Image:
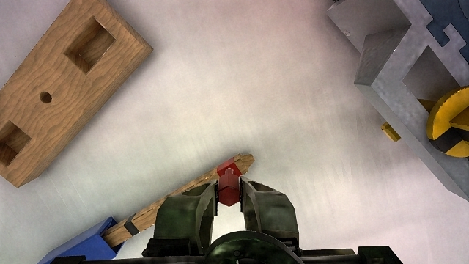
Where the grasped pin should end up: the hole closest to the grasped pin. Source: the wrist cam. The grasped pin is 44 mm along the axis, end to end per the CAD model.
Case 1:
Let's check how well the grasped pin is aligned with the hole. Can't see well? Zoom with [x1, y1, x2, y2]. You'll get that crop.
[190, 120, 290, 220]
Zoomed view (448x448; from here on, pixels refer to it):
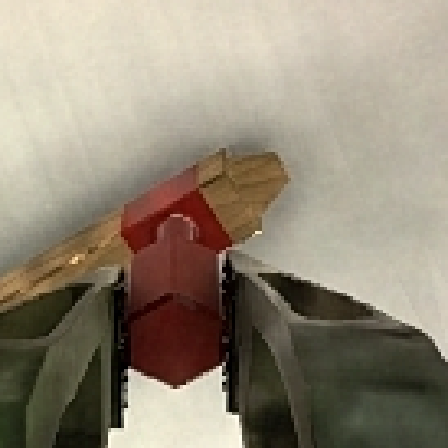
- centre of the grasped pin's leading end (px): x=175, y=220
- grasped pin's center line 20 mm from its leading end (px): x=175, y=270
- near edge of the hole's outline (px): x=179, y=215
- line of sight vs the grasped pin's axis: 28.1°
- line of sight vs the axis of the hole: 24.7°
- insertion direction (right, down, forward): [0.00, -0.25, 0.97]
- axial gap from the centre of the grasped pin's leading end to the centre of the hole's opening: 5 mm
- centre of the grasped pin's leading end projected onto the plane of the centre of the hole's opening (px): x=176, y=210
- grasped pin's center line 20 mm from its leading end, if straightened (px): x=173, y=262
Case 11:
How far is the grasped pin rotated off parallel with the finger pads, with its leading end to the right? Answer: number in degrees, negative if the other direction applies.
-0.7
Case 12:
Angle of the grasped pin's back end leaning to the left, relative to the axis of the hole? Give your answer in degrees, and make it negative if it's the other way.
-1.4
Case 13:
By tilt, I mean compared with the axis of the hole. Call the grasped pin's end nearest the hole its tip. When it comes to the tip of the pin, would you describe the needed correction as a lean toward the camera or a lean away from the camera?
Away
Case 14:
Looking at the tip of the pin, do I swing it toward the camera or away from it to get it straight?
Away
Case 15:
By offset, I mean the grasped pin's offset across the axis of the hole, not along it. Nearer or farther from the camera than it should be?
nearer
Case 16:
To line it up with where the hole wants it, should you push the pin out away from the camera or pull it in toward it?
Push out
